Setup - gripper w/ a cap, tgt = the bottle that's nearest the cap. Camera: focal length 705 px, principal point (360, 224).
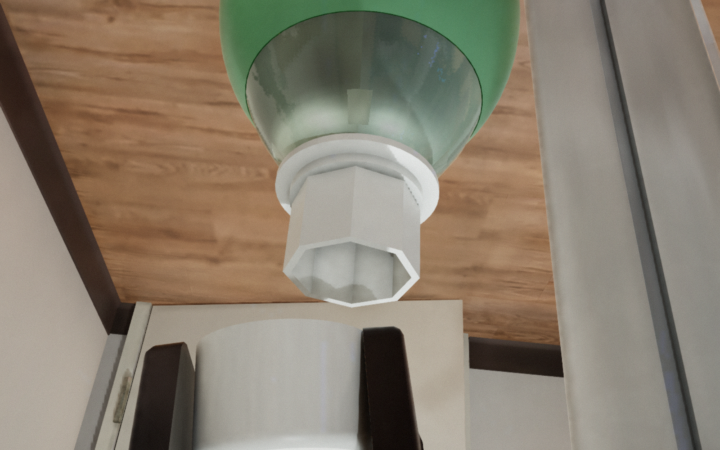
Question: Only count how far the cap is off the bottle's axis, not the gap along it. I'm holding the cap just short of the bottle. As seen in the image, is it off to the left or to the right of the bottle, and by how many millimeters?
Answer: To the left, 10.1 mm
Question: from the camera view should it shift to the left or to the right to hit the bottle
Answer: to the right
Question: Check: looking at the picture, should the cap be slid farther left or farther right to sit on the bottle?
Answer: Farther right
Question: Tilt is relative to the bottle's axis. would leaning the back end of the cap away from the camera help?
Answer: no
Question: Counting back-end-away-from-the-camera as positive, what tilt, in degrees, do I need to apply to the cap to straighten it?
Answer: -8 degrees
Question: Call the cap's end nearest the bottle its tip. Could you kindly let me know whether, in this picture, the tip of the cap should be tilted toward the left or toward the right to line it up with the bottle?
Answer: The tip should be tilted toward the right.
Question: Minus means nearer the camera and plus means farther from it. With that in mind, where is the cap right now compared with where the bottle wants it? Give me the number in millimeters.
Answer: +3.0 mm
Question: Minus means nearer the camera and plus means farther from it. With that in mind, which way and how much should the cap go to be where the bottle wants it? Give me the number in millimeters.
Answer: -3.0 mm
